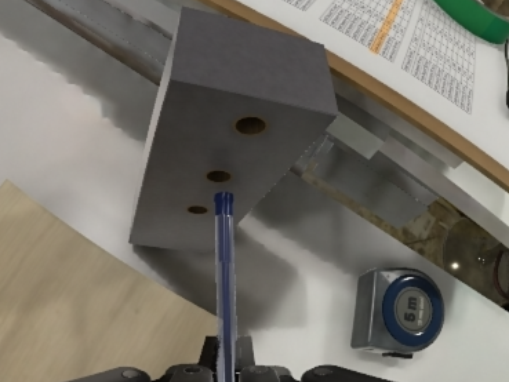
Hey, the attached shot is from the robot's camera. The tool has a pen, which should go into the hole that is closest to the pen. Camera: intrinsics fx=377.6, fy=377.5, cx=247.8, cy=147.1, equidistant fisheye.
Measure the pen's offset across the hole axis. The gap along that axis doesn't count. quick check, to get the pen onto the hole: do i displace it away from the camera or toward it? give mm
toward the camera, 7.2 mm

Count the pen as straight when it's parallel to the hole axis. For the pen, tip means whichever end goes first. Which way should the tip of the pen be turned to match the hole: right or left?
Right

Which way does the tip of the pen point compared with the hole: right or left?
Left

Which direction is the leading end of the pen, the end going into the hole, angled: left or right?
left

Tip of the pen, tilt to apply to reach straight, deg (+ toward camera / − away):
-4.2°

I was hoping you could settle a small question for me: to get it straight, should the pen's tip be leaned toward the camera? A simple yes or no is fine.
No

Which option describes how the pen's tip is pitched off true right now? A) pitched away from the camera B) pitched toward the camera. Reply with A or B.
B

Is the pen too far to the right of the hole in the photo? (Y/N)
Y
